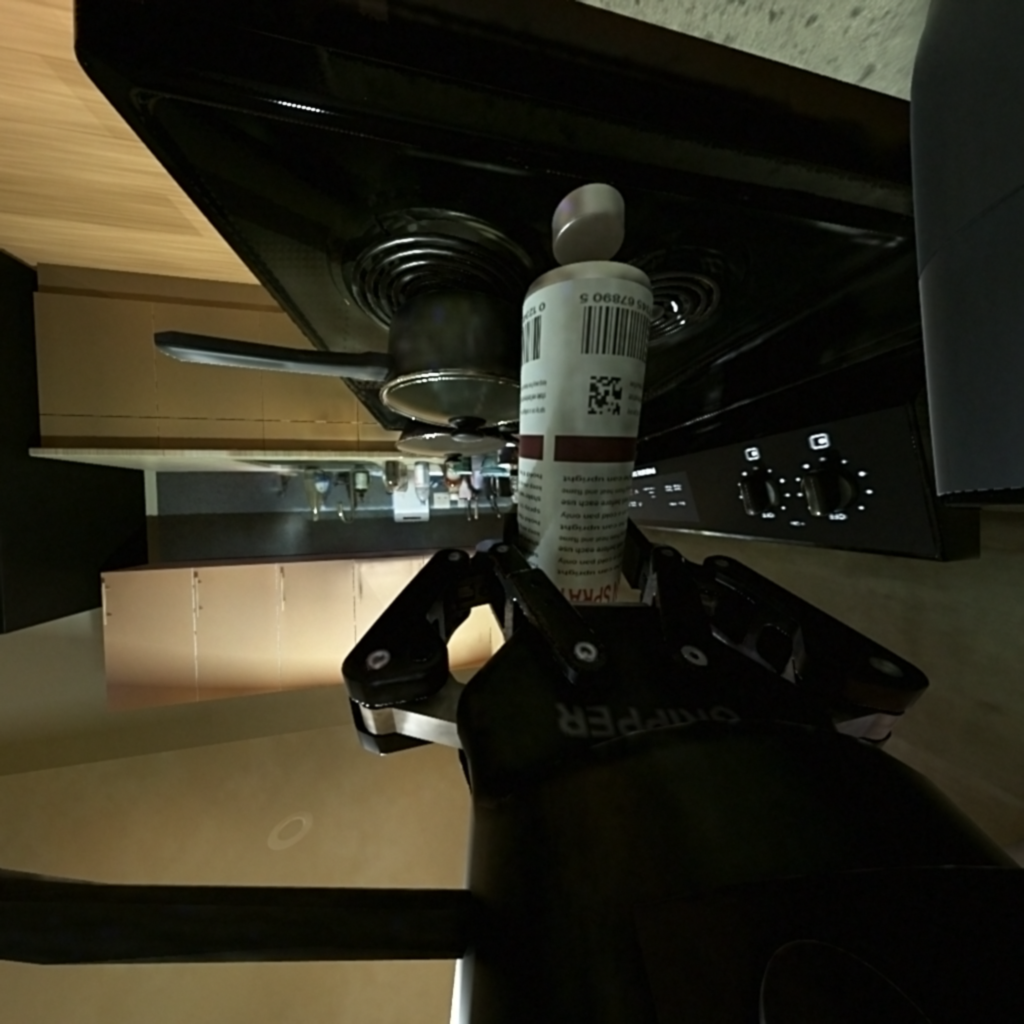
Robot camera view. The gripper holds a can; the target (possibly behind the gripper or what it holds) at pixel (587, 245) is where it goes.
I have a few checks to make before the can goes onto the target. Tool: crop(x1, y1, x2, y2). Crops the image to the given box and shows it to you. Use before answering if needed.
crop(430, 130, 790, 490)
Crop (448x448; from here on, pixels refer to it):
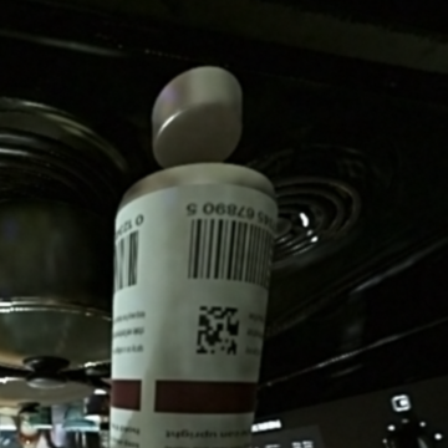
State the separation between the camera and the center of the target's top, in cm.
15.6 cm
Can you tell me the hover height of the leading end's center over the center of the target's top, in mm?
8.0
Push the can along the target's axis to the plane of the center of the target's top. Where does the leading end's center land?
(194, 178)
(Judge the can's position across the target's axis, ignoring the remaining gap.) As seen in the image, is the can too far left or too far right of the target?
Too far left
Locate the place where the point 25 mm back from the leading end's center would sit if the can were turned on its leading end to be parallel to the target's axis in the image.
(196, 276)
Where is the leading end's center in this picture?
(194, 202)
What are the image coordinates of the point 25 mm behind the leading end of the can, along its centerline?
(189, 282)
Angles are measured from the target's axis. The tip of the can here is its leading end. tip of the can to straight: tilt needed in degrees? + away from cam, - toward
+12.0°
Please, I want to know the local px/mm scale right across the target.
3.5
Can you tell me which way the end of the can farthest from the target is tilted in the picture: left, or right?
Left
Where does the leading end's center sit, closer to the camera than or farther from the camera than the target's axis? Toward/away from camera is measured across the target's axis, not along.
farther
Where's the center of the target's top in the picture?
(196, 144)
